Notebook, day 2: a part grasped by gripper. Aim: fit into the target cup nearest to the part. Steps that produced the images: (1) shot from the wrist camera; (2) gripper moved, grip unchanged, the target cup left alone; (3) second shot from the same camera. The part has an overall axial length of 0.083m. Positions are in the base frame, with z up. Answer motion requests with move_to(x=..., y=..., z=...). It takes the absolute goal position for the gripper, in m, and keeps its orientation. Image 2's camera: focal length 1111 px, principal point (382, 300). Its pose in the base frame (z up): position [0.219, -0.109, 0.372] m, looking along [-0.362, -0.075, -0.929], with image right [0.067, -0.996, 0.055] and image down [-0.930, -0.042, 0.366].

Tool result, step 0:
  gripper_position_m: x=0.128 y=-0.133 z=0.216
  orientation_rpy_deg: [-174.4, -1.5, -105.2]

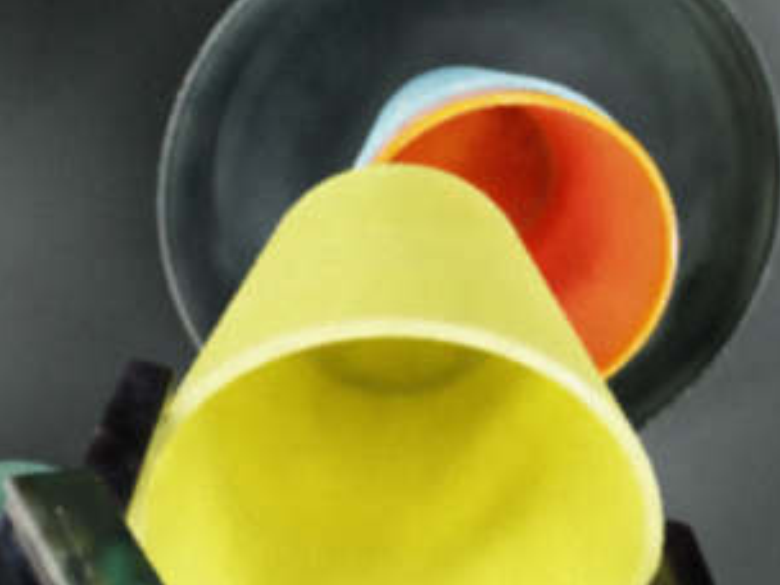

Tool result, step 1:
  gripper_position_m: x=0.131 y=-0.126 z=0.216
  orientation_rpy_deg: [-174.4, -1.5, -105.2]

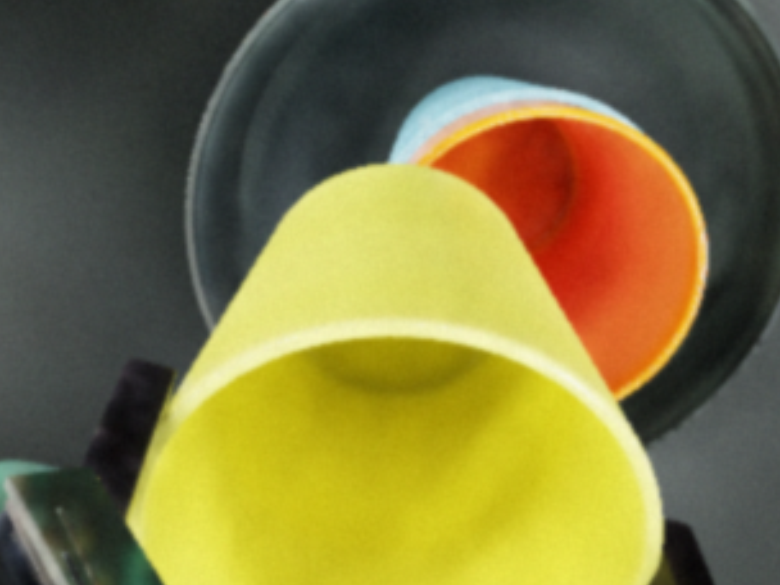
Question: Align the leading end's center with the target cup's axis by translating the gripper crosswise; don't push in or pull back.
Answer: move_to(x=0.127, y=-0.161, z=0.216)
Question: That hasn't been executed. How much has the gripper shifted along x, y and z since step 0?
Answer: x=0.003 y=0.007 z=0.000
